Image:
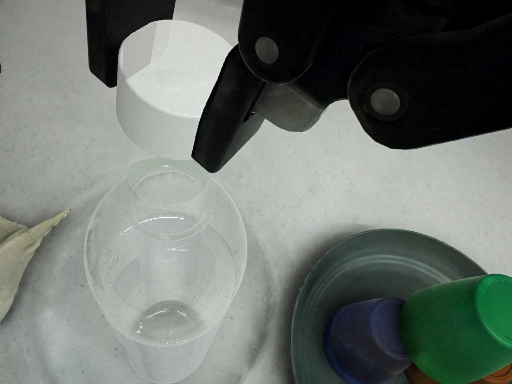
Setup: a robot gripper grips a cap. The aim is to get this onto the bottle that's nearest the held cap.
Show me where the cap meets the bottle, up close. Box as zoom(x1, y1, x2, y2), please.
zoom(60, 70, 330, 340)
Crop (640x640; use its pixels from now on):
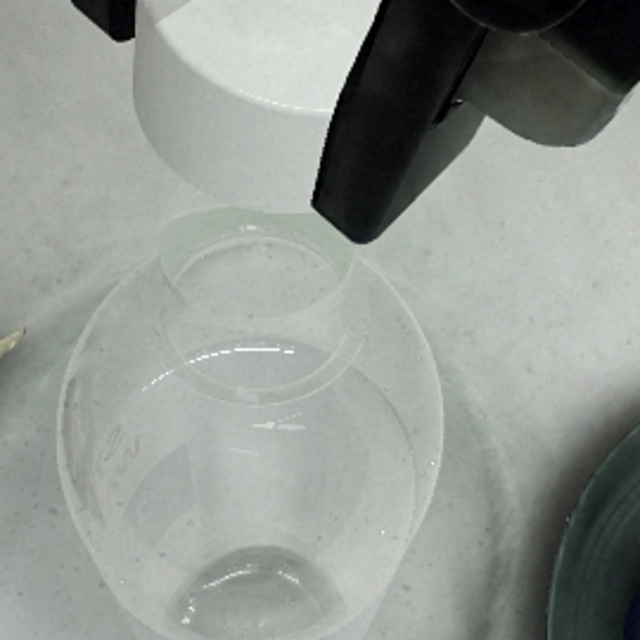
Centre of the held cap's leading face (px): (272, 100)
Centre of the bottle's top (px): (259, 297)
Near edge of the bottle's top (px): (256, 401)
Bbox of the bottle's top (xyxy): [141, 205, 370, 400]
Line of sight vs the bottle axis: 29°
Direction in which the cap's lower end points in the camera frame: [-0.31, 0.45, 0.84]
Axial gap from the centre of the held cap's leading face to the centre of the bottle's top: 42.1 mm
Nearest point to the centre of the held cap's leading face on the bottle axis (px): (261, 111)
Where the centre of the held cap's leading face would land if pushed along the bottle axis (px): (267, 287)

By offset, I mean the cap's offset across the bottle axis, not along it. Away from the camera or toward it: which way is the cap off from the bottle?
away

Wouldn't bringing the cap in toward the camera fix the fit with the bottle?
Yes

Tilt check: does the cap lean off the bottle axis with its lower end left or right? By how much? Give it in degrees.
Left, 7°

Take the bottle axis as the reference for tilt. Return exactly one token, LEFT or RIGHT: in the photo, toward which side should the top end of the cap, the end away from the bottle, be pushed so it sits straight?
LEFT
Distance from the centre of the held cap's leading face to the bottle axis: 2.1 mm
